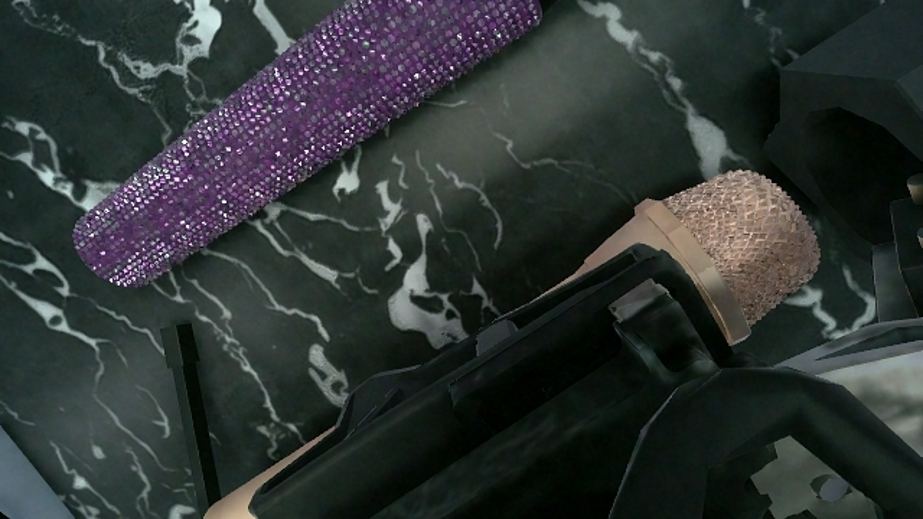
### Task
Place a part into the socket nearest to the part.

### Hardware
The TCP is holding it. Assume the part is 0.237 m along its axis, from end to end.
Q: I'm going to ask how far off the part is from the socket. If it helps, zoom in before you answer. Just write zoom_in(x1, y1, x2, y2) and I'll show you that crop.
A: zoom_in(583, 0, 923, 340)
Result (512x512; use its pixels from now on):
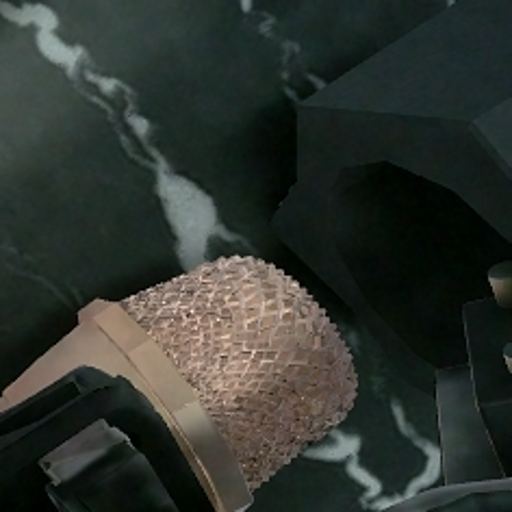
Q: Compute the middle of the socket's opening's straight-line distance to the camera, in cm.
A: 18.0 cm
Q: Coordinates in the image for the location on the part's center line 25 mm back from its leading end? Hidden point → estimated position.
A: [190, 388]
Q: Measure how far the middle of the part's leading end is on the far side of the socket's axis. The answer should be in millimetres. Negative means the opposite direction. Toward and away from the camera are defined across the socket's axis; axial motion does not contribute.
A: 9.2
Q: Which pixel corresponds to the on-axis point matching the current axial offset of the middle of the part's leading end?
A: [339, 336]
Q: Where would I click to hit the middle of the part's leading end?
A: [305, 321]
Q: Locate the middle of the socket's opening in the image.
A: [431, 283]
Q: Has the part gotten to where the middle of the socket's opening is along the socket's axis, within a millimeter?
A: no
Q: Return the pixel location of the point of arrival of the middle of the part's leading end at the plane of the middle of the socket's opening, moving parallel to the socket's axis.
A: [390, 271]
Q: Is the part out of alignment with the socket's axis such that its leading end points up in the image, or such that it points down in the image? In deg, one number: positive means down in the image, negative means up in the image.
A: 0
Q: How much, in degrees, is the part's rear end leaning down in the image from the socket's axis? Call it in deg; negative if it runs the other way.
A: 0
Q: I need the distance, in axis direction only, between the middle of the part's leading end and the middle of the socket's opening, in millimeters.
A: 17.4 mm
